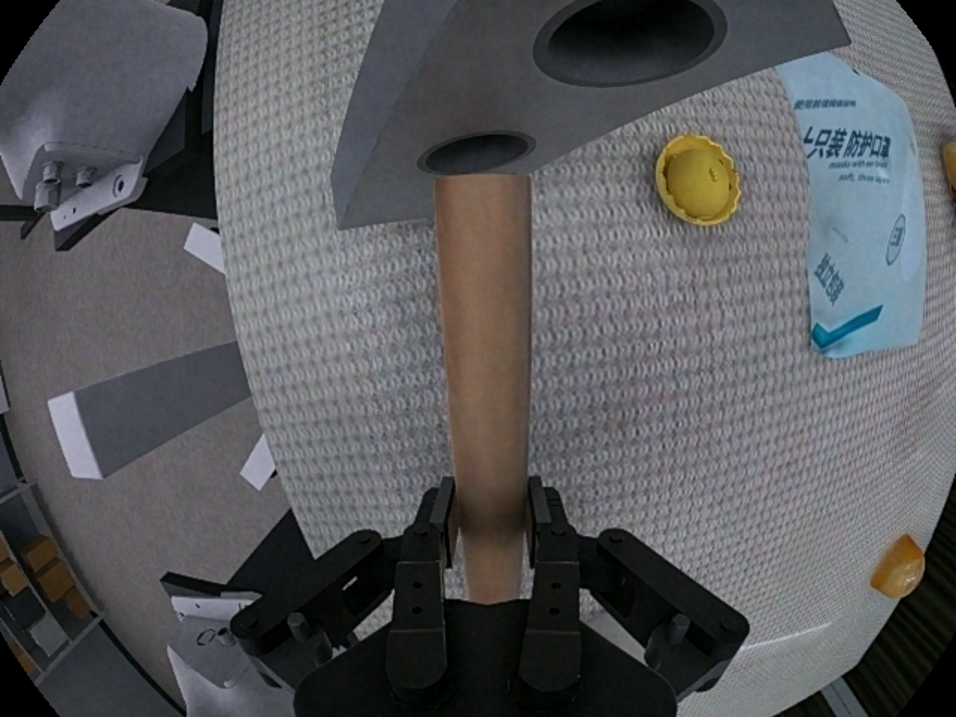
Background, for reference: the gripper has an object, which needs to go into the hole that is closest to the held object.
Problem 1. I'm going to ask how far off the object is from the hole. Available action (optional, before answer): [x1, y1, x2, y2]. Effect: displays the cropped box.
[280, 100, 820, 640]
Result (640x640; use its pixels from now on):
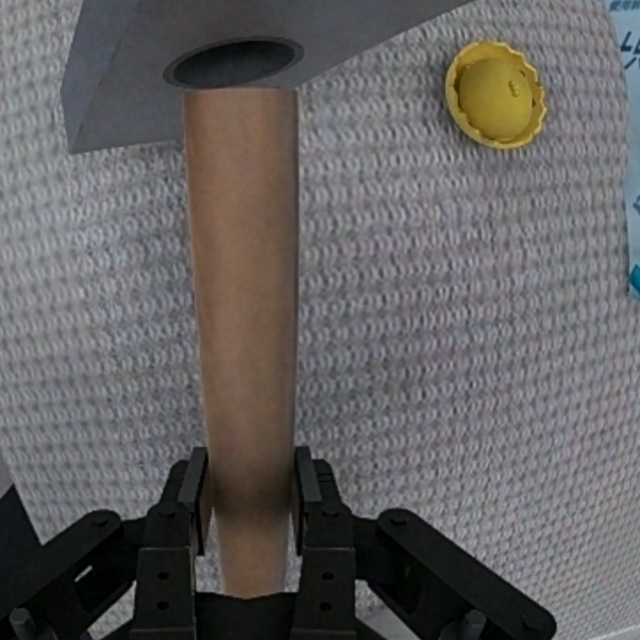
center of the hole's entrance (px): (234, 65)
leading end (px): (239, 91)
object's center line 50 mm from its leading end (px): (246, 285)
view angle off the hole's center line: 71°
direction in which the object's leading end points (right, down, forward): [-0.04, -0.92, -0.40]
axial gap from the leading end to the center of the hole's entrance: 0.5 cm
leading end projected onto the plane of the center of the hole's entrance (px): (235, 71)
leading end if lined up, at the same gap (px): (238, 86)

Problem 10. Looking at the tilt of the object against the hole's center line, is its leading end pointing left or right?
right

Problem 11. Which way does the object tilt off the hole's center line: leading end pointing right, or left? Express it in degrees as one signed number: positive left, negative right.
-9

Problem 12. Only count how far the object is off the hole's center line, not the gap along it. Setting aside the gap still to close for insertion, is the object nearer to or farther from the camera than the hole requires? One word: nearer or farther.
farther

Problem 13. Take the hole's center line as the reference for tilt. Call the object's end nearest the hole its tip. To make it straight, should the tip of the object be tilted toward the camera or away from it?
The tip should be tilted 12° away from the camera.
